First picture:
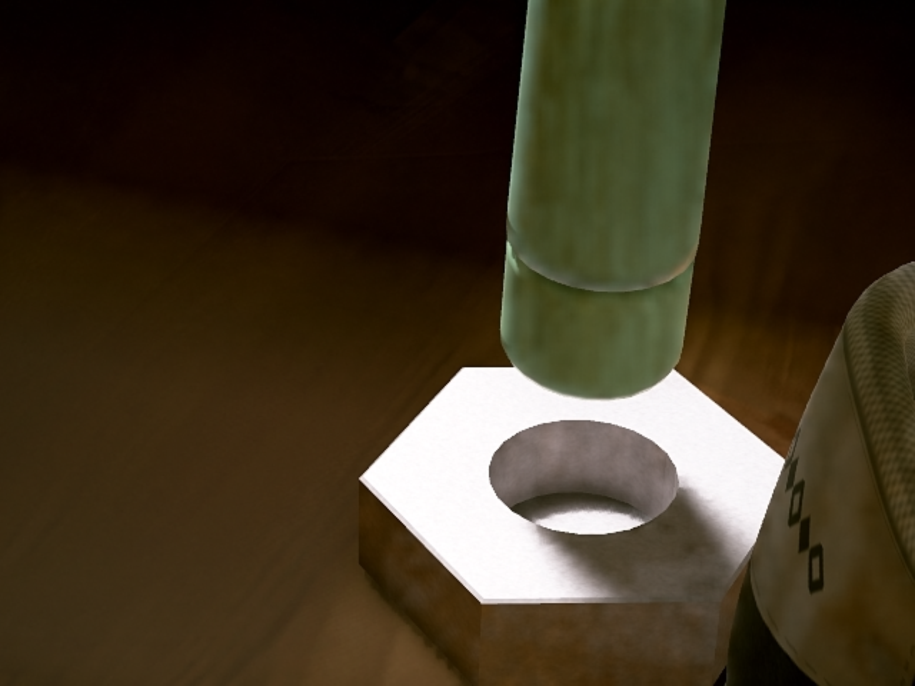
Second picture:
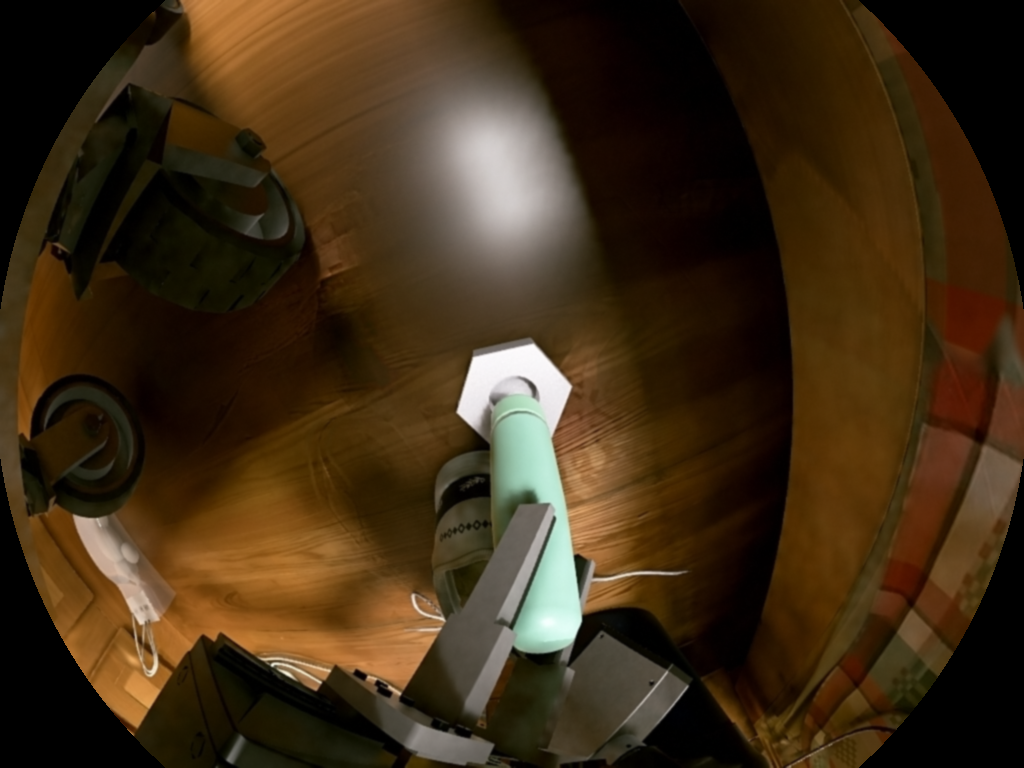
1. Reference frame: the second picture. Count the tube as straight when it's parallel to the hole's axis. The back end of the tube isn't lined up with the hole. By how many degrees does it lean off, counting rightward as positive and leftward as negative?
-3°
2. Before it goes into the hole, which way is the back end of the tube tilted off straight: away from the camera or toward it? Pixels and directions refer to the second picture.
The back end is tilted 3° away from the camera.
